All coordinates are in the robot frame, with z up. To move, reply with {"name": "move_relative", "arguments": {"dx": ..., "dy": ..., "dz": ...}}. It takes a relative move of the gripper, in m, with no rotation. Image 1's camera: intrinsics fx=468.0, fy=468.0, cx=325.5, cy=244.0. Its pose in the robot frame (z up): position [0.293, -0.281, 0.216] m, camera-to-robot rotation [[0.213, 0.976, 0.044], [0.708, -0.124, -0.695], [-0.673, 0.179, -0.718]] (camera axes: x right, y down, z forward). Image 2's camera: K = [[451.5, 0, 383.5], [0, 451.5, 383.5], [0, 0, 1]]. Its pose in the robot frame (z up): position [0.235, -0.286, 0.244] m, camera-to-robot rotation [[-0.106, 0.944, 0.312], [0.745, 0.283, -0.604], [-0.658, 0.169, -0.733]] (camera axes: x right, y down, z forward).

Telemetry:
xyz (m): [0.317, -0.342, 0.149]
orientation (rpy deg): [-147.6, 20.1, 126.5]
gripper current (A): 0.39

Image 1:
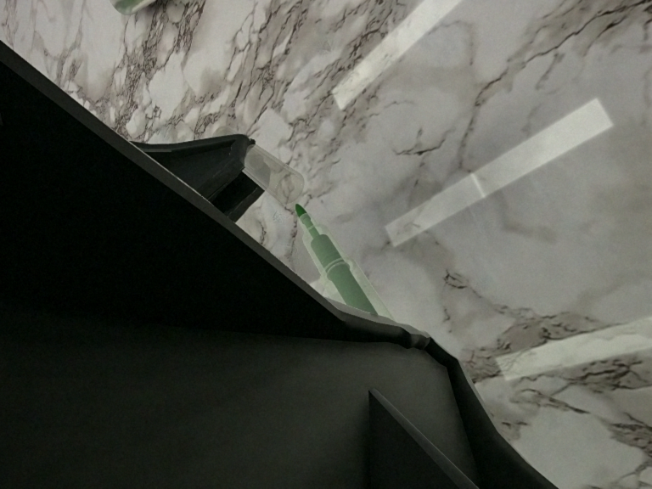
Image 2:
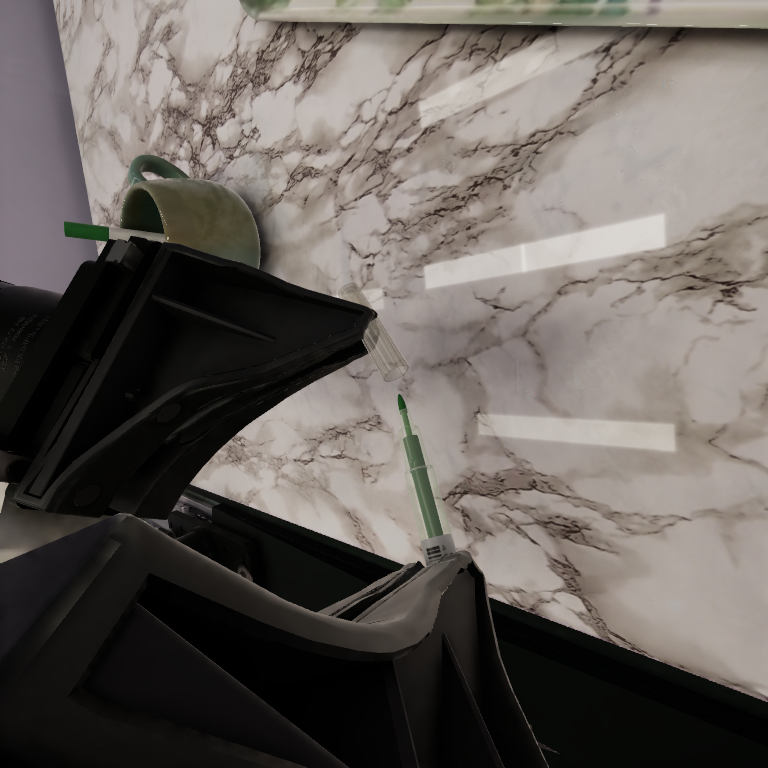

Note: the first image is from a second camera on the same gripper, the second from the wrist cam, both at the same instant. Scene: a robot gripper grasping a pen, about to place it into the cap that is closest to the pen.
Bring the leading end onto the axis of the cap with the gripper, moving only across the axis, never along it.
{"name": "move_relative", "arguments": {"dx": -0.001, "dy": 0.001, "dz": -0.003}}

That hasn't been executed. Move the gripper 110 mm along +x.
{"name": "move_relative", "arguments": {"dx": 0.110, "dy": 0.000, "dz": 0.000}}
